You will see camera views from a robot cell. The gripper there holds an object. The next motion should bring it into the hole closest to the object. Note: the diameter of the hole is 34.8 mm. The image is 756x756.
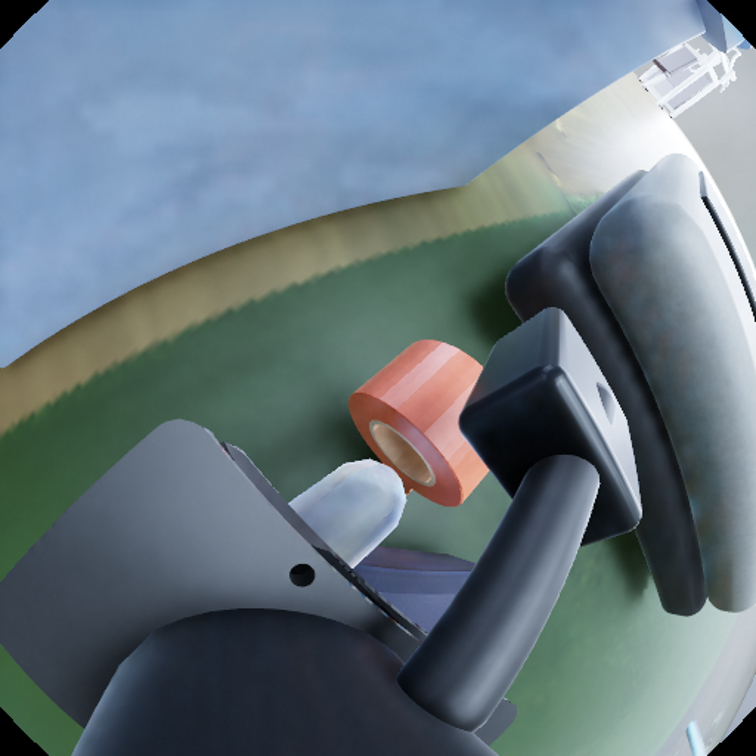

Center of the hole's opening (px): [401, 454]
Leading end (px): [393, 474]
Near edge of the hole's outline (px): [410, 444]
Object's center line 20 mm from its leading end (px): [358, 504]
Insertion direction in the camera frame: [0.70, -0.59, 0.39]
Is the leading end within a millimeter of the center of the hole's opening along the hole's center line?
No
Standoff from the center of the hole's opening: 9 mm
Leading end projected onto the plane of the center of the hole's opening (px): [408, 459]
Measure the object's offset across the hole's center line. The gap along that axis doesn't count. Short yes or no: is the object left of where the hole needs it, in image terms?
No
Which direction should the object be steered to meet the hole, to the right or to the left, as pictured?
It should be steered to the left.
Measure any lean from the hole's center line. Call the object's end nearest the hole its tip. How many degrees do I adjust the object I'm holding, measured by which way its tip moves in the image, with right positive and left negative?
-3.7°
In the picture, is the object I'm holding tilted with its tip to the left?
No
